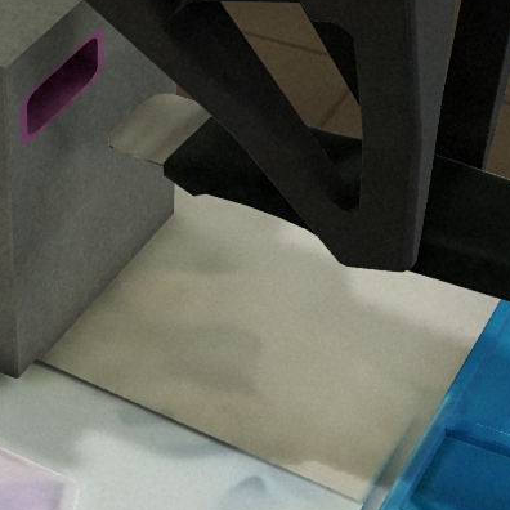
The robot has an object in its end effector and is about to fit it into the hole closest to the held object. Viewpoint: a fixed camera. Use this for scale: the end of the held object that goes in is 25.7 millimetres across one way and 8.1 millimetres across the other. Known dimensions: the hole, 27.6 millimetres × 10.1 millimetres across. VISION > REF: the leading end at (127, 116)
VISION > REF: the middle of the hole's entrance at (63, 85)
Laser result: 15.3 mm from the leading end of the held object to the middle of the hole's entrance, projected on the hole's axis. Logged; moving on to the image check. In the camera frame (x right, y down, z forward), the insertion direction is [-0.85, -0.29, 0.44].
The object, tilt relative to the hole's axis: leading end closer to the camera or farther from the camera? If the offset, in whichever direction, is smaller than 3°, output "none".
Farther

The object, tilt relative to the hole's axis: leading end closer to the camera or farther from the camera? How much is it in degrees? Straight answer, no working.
Farther, 6°
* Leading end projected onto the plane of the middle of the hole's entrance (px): (61, 95)

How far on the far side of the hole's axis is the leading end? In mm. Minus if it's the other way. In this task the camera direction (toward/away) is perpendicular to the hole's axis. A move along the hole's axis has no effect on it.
0.8
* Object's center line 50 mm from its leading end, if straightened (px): (359, 190)
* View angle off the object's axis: 60°
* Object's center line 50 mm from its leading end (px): (349, 189)
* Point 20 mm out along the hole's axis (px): (149, 113)

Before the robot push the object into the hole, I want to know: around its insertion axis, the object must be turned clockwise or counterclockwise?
Clockwise

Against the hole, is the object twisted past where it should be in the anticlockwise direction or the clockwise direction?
anticlockwise
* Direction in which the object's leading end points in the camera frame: [-0.80, -0.28, 0.53]

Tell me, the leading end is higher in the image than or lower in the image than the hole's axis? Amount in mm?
Lower, 1.9 mm

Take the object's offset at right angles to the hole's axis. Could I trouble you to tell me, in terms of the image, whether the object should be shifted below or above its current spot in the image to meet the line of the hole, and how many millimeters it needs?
Above, 1.9 mm
